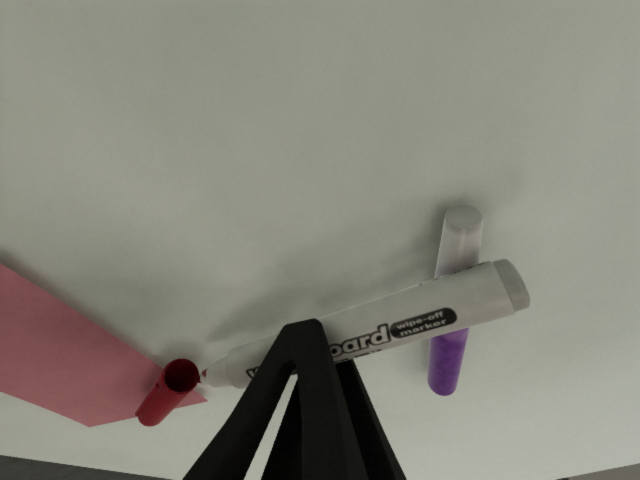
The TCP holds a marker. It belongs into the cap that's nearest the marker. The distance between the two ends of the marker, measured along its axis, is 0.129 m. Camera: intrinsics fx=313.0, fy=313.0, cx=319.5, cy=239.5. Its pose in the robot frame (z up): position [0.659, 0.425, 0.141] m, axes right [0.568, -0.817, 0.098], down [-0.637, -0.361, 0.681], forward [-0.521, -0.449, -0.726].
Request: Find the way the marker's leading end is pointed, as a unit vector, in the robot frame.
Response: [-0.91, 0.40, -0.09]
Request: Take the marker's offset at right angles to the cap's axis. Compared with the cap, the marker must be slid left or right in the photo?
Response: Left
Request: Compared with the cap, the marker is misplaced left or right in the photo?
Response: Right
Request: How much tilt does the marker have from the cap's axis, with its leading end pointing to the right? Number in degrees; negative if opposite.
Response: -24
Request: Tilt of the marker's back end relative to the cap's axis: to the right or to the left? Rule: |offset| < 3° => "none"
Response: right
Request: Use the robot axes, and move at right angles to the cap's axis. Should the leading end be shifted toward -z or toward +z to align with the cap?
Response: -z
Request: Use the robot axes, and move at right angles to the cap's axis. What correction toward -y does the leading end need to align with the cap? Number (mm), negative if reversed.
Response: -5.0
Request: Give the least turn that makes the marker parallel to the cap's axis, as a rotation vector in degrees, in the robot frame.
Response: [0, 6, 24]
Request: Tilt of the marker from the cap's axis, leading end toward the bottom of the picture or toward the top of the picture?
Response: up
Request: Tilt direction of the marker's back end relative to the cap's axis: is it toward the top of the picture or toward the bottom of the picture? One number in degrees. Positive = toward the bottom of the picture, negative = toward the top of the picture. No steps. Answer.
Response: 2
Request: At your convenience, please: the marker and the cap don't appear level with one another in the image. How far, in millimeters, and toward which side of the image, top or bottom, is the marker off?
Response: Toward the bottom, 2.4 mm
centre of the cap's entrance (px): (181,375)
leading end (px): (194,380)
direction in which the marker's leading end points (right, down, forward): [-0.86, 0.38, 0.36]
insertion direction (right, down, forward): [-0.57, 0.64, 0.52]
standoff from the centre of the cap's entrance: 3.9 mm
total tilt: 24°
